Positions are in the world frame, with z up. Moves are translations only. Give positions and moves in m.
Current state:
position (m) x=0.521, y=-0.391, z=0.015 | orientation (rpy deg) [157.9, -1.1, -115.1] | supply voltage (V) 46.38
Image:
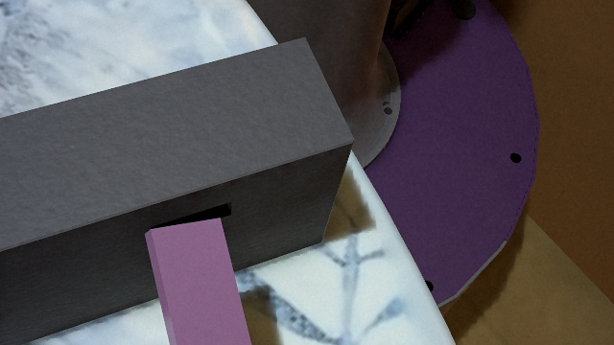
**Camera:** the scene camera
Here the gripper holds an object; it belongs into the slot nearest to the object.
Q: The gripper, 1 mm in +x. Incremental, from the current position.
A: x=0.001, y=0.000, z=0.000
